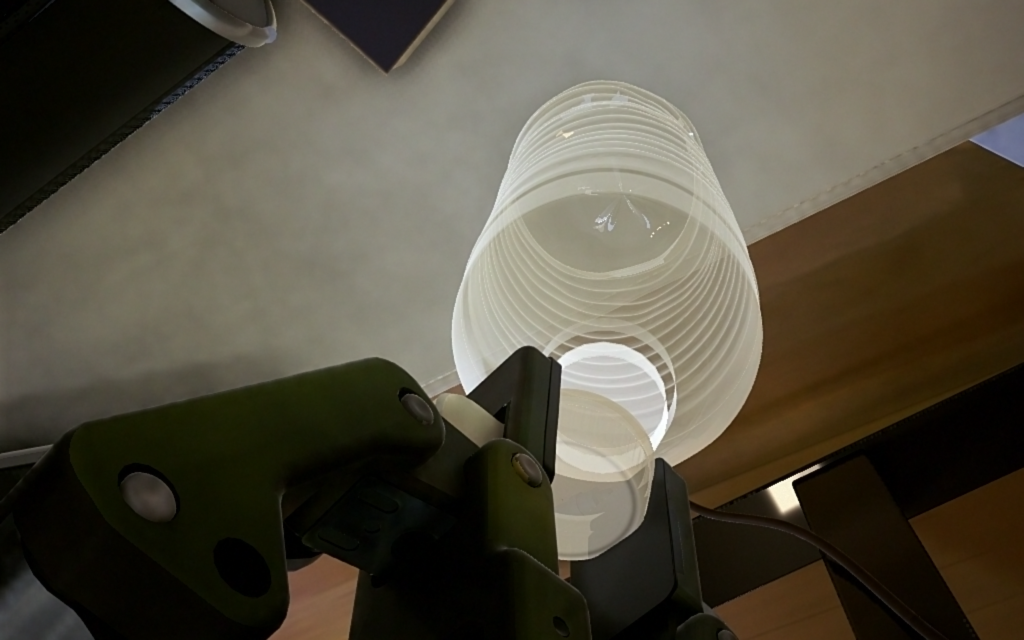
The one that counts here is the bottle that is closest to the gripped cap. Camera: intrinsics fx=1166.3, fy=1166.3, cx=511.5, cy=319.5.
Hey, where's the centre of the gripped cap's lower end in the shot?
(571, 456)
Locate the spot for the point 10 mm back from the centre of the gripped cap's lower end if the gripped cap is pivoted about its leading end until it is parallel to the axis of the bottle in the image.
(569, 483)
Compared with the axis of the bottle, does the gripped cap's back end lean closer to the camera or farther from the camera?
farther
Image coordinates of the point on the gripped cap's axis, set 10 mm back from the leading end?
(563, 494)
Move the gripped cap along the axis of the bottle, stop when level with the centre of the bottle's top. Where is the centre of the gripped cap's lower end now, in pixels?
(572, 444)
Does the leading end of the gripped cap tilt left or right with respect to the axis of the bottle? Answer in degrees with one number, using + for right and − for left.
5
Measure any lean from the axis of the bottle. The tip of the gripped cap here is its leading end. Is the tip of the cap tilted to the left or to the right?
The tip is tilted to the right.
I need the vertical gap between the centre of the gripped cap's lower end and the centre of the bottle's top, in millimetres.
4.8
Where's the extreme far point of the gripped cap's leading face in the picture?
(569, 520)
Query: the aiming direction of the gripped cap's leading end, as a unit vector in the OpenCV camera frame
[0.17, -0.51, 0.85]
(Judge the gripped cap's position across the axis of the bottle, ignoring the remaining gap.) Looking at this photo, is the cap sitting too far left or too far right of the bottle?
It's sitting too far left.
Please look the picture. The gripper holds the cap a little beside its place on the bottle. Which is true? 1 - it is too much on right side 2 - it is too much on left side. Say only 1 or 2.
2
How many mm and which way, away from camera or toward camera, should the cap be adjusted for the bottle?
5.8 mm toward the camera.
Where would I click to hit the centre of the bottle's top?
(602, 415)
